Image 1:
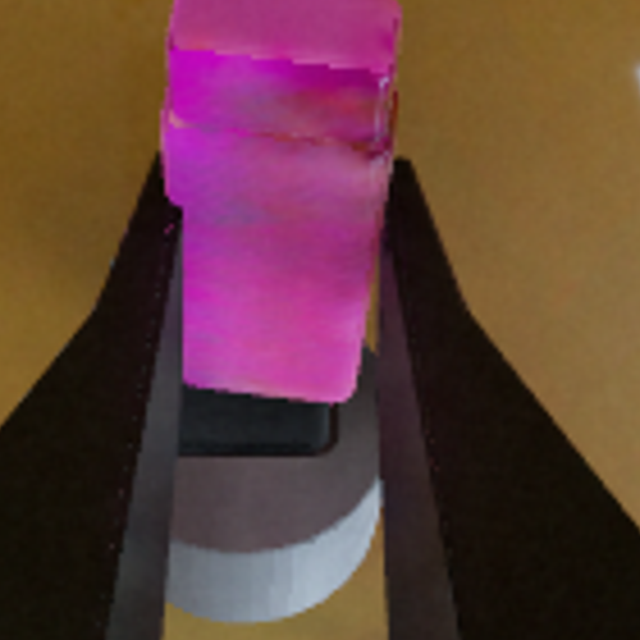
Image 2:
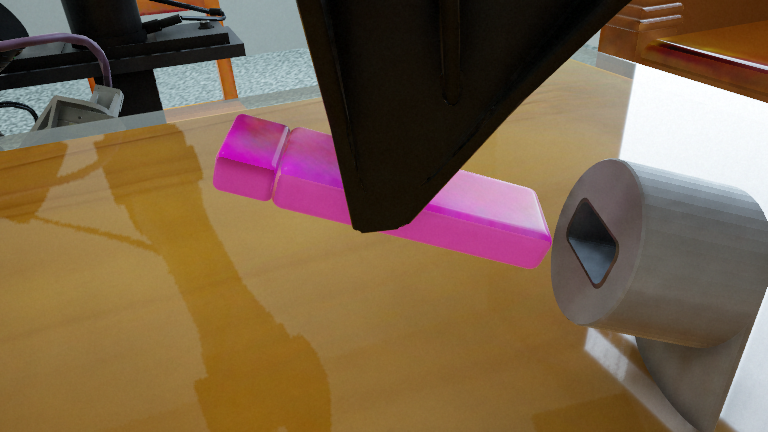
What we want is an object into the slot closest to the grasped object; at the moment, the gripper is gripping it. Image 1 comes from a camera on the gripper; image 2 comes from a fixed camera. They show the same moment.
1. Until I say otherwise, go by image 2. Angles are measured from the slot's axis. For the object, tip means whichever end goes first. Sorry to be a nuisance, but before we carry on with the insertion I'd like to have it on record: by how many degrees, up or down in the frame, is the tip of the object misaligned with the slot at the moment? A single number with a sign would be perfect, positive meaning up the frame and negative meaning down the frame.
-2°

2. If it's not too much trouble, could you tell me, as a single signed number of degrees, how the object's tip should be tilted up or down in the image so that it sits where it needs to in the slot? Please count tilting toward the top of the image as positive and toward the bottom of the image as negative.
+2°

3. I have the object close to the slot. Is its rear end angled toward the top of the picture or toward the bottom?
Top

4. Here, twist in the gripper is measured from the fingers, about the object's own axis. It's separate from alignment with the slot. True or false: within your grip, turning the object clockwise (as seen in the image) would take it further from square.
True

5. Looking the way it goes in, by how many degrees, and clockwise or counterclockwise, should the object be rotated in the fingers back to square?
It should be rotated 6° counterclockwise back to square.

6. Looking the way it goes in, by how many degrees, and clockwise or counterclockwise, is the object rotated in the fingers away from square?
It's rotated 6° clockwise away from square.

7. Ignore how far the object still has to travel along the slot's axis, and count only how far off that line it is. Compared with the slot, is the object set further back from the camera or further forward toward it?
Further back

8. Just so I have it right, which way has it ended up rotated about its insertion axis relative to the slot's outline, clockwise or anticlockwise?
Clockwise

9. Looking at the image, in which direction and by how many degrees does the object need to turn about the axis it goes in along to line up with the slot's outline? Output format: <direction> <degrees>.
counterclockwise 8

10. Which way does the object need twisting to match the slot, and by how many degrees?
Counterclockwise, 8°
